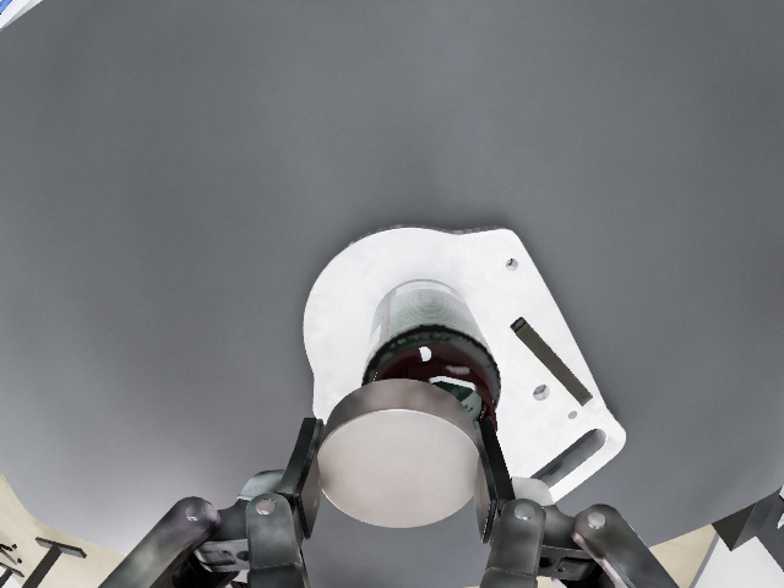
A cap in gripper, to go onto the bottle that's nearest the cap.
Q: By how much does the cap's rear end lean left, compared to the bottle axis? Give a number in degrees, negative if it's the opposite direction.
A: 0
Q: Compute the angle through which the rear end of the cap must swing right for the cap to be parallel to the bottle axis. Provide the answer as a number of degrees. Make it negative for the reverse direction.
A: 0
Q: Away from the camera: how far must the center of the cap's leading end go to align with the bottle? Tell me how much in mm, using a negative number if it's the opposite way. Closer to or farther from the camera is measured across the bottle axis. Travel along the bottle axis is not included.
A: 3.2
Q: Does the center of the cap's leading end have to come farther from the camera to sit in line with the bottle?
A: yes
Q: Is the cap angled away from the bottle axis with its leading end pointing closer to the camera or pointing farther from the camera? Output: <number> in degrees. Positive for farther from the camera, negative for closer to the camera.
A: 0
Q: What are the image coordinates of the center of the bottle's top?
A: (437, 430)
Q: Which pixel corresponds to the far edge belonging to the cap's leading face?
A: (404, 494)
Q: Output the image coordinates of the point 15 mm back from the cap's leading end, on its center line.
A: (399, 471)
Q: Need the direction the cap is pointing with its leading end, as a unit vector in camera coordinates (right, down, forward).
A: [0.03, -0.29, 0.96]
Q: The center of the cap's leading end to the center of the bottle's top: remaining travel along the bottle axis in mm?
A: 10.5 mm
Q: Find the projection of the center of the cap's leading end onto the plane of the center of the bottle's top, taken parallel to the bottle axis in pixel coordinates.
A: (399, 426)
